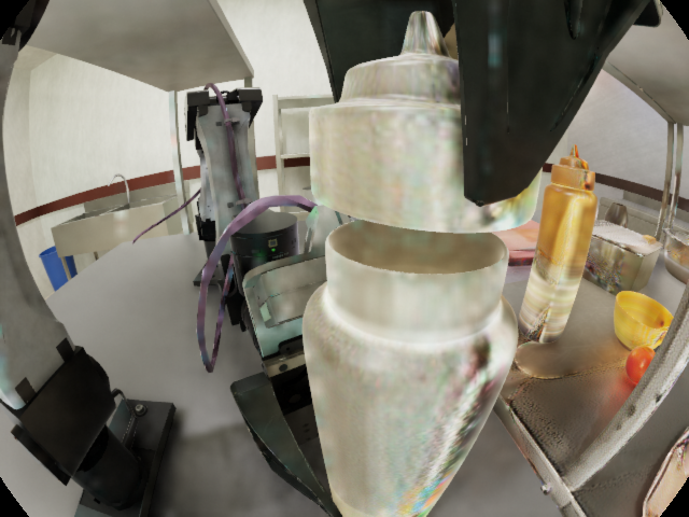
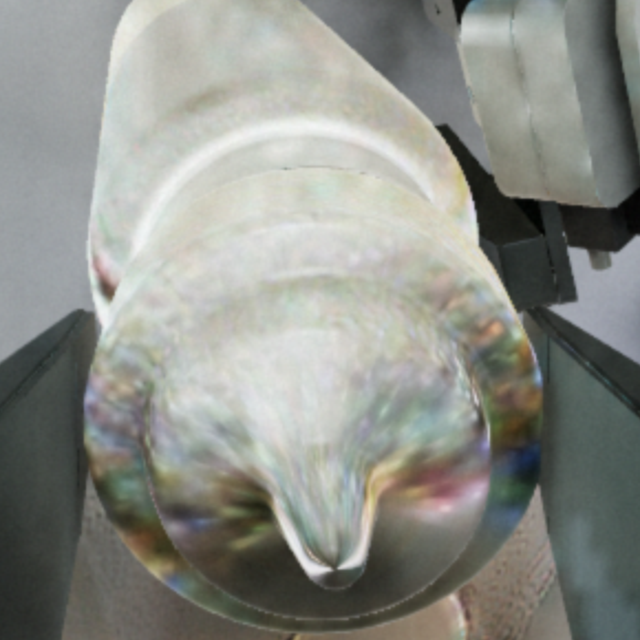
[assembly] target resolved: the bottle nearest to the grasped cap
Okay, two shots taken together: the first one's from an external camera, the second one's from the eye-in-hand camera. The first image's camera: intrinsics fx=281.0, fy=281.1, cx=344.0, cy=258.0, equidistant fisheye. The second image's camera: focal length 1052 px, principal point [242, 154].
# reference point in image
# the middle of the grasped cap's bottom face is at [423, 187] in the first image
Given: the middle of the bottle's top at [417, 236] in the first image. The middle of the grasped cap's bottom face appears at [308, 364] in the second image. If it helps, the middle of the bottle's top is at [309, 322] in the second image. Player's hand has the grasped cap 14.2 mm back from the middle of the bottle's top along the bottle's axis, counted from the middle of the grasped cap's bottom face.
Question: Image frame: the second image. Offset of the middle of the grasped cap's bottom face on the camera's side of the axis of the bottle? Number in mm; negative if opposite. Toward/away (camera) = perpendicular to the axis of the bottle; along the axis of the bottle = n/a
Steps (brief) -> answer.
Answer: The second image: leading end at [308, 364], bottle at [309, 322]
The first image: leading end at [423, 187], bottle at [417, 236]
Let g be the gap along the axis, d the offset away from the second image's camera, and s the offset to the right in the second image
s ≈ -2.2 mm
In the second image it looks 5.6 mm out along the axis: 0.45 g + 0.89 d + 0.01 s = 5.6
In the first image it looks 12.9 mm out along the axis: 0.95 g + 0.23 d + 0.19 s = 12.9
Solving: g = 14.2 mm, d = -0.9 mm
Answer: 0.9

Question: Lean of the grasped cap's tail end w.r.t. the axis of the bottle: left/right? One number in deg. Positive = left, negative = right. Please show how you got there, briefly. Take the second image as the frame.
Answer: Leading end at [308, 364]
30 mm back along its center line: [315, 480]
If it were straight, that would be at [349, 485]
The difference has a component of 29.7 px left
At about 8.63 px/mm, that's 29.7 / 8.63 = 3.4 mm
Its tail end leans asin(3.4 / 30) = 7° that way, so its leading end points right
Answer: 7

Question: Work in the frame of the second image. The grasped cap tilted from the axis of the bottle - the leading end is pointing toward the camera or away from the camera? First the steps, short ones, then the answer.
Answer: Leading end at [308, 364]
30 mm back along its center line: [315, 480]
If it were straight, that would be at [349, 485]
The difference has a component of 15.0 px toward the camera
At about 7.43 px/mm, that's 15.0 / 7.43 = 2.0 mm
Its tail end leans asin(2.0 / 30) = 4° that way, so its leading end points away from the camera
Answer: away
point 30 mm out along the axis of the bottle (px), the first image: [420, 128]
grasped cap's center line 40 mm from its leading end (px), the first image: [427, 37]
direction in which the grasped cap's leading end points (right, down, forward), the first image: [0.02, 0.87, 0.50]
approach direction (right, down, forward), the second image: [-0.10, -0.28, 0.96]
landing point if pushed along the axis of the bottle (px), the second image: [294, 322]
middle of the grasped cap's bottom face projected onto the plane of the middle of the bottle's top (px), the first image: [421, 238]
